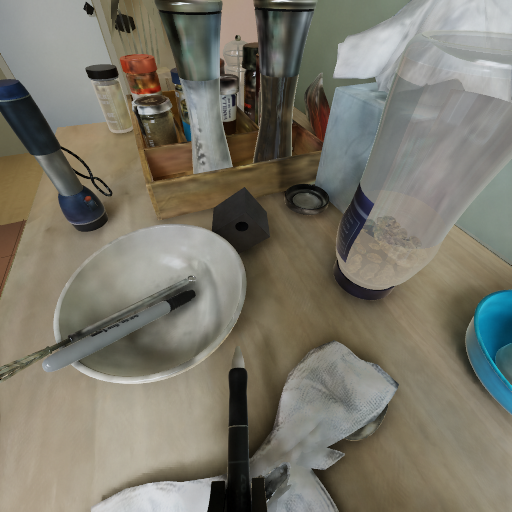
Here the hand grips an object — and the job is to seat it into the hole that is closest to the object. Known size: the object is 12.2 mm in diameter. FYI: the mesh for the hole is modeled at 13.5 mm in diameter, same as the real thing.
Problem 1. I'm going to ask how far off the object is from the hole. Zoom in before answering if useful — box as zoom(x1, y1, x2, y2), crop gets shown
zoom(90, 170, 390, 470)
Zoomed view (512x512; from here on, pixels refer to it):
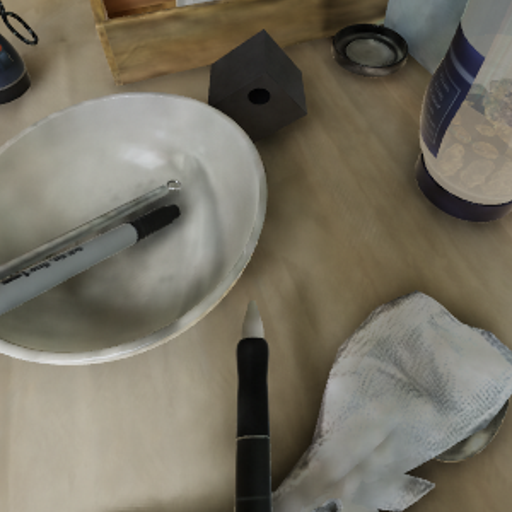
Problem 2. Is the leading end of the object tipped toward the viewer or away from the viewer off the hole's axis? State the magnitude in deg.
0 degrees
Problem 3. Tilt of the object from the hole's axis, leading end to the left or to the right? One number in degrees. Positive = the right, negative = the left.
0
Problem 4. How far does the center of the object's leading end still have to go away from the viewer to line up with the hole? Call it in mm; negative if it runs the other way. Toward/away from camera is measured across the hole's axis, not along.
3
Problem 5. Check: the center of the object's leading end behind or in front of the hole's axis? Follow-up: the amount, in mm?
3 mm in front
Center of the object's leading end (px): (252, 301)
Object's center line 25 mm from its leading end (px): (252, 370)
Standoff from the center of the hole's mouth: 125 mm
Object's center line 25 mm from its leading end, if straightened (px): (253, 370)
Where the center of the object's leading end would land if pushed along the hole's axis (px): (249, 93)
